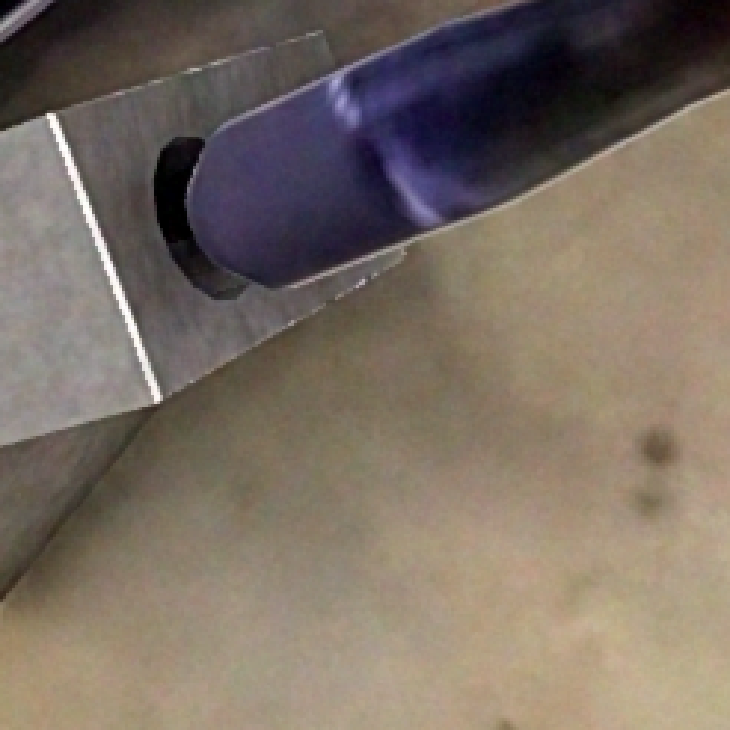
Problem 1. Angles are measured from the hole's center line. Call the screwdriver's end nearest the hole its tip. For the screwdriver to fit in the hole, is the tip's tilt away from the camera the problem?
Yes

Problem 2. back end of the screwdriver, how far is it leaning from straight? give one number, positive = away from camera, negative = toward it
-2°

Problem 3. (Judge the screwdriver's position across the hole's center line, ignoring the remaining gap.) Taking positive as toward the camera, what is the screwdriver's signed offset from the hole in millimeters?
+8 mm

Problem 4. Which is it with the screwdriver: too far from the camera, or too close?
Too close to the camera, 8 mm.

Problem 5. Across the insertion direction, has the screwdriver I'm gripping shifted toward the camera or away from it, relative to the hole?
It has shifted toward the camera.

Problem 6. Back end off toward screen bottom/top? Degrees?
Toward screen top, 4°

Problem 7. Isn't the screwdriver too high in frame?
No

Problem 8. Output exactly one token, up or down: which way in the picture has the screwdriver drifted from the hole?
down

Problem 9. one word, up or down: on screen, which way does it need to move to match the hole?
up
